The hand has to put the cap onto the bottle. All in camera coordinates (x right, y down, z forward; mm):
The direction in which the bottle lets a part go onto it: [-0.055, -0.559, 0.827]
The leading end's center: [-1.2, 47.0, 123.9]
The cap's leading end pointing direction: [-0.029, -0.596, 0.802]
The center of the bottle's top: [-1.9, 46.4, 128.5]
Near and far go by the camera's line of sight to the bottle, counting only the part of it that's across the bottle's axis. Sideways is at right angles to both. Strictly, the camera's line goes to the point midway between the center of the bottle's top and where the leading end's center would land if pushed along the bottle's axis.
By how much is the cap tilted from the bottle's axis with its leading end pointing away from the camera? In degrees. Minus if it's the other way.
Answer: -3

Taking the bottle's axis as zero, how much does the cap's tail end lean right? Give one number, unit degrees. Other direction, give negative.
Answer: -2

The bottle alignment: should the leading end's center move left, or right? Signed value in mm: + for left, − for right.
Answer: 0.6

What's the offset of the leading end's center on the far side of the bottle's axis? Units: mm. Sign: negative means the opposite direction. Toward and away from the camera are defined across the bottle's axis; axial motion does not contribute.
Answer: -2.1
